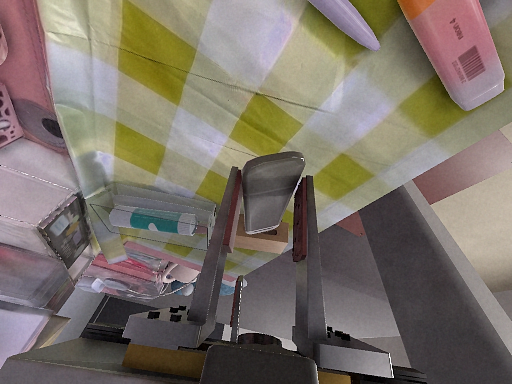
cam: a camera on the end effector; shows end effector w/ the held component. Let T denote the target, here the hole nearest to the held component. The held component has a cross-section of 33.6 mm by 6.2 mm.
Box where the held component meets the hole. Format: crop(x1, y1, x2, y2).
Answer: crop(210, 130, 340, 260)
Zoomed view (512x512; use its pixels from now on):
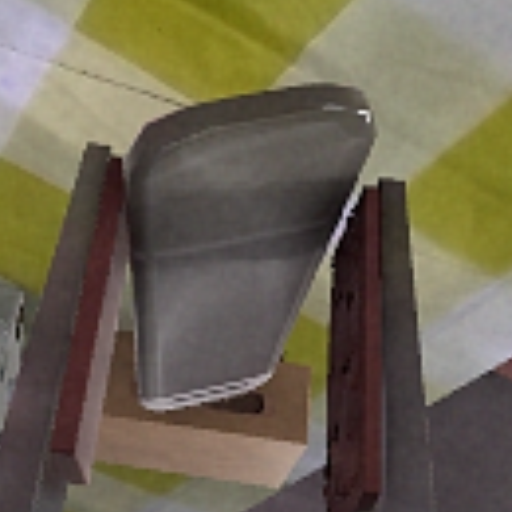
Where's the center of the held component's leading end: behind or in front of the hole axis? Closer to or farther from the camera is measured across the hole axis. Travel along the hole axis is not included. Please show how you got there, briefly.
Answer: Leading end at (203, 393), hole at (202, 395)
Gap along the axis ≈ 16.9 mm
Pushed straight in, it lands at (199, 412)
Its miss has a component of 17.5 px toward the viewer
Scale that way ≈ 3.47 px/mm
Offset = 17.5 / 3.47 = 5.0 mm
=> in front
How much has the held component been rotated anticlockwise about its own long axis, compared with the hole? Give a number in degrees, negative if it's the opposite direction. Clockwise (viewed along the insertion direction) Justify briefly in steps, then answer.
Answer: Across its leading end, its midline runs from (154, 404) to (250, 382)
Matched to the hole, that would run from (154, 386) to (252, 400)
So it's rolled about 21° anticlockwise
=> 21
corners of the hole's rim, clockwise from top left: (144, 375), (264, 392), (262, 416), (140, 399)
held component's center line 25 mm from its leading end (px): (209, 360)
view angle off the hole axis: 19°
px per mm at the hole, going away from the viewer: 3.4
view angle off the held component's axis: 17°
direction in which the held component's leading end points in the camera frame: [-0.03, 0.47, 0.88]
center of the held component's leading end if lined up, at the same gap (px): (206, 374)
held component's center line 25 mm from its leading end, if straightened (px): (208, 358)
